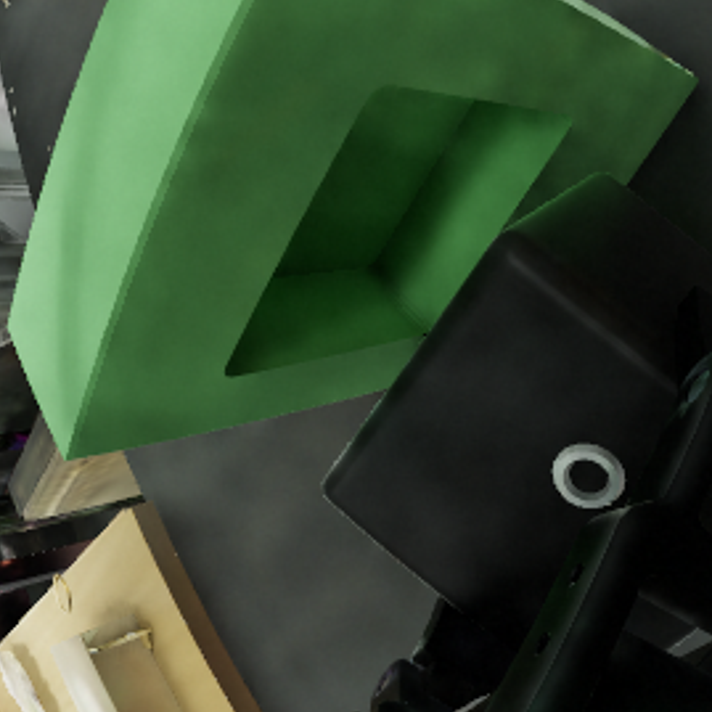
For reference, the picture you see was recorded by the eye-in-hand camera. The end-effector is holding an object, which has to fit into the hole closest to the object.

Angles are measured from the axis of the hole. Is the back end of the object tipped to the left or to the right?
right

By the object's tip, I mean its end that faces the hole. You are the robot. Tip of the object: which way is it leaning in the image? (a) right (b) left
b

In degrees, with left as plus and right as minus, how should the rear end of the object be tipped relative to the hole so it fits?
+7°

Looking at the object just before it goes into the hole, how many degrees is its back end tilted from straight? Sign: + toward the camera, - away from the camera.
-15°

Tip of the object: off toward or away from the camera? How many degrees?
Toward, 15°

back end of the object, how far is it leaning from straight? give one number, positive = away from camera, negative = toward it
+15°

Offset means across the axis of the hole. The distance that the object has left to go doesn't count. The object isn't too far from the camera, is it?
Yes, it is.

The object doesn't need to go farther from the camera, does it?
No, it doesn't.

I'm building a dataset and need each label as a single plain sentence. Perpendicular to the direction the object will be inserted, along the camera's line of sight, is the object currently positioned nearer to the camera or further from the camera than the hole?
It is positioned further from the camera.
